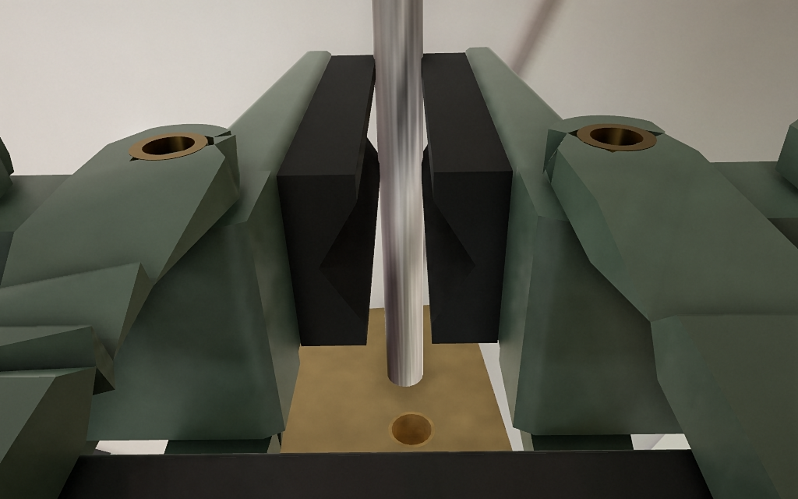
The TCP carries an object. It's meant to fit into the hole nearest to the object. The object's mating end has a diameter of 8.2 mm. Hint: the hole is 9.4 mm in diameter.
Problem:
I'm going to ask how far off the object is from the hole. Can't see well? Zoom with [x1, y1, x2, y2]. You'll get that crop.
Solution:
[280, 240, 500, 460]
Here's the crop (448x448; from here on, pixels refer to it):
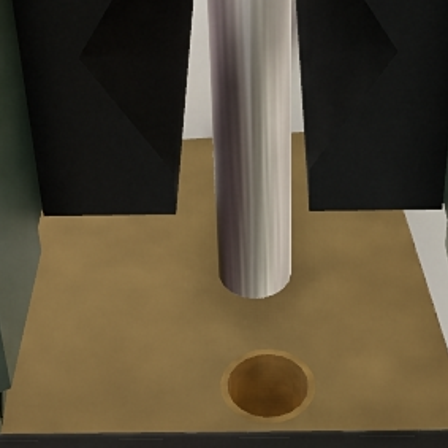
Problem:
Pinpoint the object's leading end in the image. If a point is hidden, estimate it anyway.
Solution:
(254, 274)
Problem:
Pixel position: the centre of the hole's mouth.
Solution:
(267, 384)
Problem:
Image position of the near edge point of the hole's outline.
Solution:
(268, 417)
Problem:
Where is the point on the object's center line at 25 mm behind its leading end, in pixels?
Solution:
(250, 91)
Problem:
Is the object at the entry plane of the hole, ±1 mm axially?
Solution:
No
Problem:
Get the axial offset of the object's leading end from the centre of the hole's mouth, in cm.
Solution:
1.37 cm
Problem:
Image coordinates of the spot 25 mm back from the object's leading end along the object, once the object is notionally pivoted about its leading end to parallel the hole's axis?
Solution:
(252, 90)
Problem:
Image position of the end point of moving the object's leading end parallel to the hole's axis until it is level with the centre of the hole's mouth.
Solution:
(255, 361)
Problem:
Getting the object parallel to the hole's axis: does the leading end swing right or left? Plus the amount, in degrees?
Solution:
0°
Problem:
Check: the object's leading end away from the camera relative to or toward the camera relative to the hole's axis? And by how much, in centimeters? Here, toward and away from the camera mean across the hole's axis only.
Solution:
Away, 0.36 cm
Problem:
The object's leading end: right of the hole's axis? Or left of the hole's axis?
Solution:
Left
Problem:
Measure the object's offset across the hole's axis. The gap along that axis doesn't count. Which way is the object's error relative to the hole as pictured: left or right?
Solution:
Left
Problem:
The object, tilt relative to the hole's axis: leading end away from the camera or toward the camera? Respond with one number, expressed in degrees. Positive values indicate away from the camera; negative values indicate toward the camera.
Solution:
1
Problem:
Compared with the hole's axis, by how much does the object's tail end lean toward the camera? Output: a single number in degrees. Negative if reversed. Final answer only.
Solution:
1
